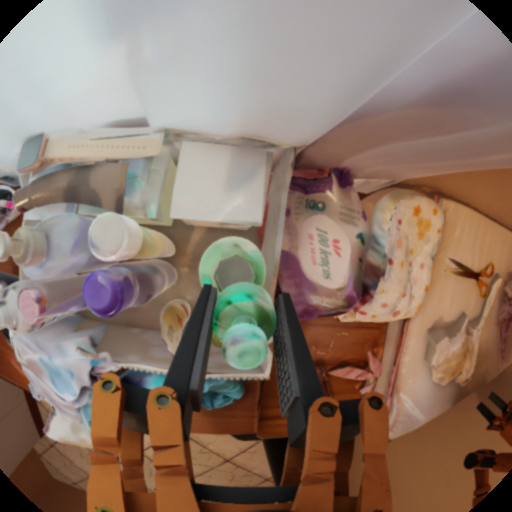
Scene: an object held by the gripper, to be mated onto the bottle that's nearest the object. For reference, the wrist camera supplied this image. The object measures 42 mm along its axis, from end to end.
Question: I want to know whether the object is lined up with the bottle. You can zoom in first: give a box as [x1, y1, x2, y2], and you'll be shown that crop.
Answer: [160, 200, 340, 380]
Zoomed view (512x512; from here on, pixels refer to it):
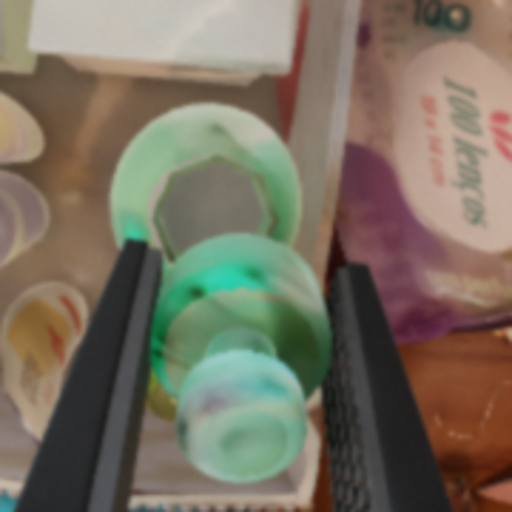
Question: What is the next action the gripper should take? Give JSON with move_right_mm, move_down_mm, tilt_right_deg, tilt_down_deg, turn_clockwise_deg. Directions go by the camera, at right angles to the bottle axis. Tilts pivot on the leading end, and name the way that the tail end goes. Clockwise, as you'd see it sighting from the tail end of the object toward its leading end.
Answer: {"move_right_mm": -3.7, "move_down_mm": -17.0, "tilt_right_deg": 6, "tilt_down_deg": -14, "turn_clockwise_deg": 0}
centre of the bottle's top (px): [216, 218]
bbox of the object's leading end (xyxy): [157, 233, 322, 378]
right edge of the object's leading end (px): [323, 310]
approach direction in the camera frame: [-0.15, -0.02, 0.99]
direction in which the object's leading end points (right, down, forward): [-0.05, -0.25, 0.97]
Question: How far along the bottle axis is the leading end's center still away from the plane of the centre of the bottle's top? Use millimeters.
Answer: Hard to tell when looking along the axis: probably 3 to 18 mm. A look from the side would help.
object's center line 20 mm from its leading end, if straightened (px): [252, 338]
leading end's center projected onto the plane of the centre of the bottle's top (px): [233, 293]
